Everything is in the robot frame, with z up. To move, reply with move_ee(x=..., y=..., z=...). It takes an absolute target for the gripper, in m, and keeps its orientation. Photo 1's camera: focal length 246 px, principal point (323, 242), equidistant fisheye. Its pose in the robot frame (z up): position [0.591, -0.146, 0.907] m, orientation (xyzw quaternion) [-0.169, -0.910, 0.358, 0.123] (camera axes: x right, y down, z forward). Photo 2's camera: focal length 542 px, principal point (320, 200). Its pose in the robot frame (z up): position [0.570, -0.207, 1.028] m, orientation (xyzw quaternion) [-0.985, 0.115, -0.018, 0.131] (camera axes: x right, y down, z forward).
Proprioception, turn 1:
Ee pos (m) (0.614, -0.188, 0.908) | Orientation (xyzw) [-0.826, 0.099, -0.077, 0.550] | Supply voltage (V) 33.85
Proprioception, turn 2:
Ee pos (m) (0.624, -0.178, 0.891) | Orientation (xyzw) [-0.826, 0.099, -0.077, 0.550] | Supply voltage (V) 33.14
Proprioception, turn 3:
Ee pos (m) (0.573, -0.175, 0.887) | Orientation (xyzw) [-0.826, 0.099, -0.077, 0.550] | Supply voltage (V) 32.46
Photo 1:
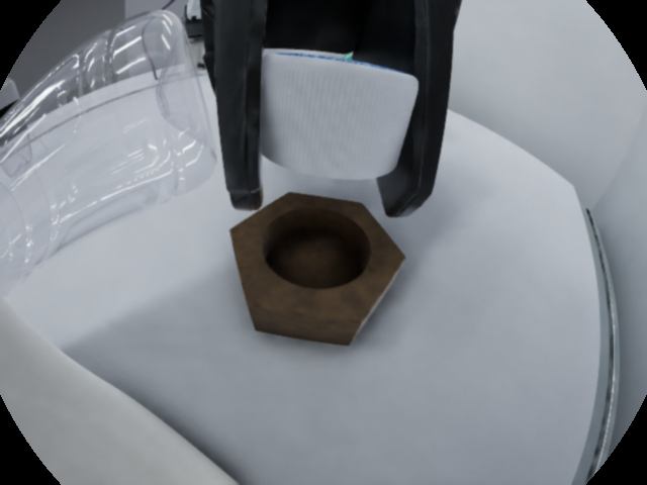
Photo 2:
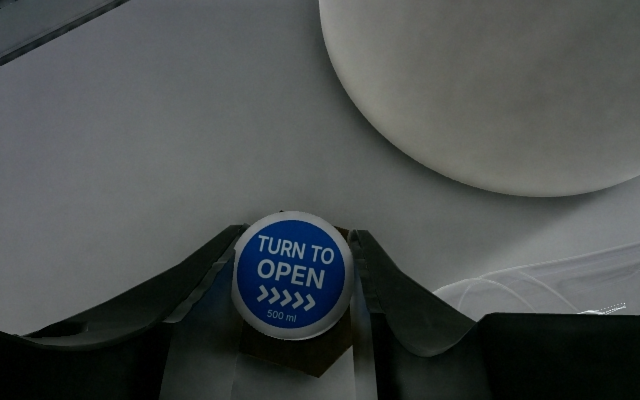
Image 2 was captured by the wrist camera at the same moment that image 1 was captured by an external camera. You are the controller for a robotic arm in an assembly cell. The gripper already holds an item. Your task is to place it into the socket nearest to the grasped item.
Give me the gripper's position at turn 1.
(0.614, -0.188, 0.908)
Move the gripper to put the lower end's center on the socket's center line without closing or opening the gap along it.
move_ee(x=0.573, y=-0.175, z=0.887)
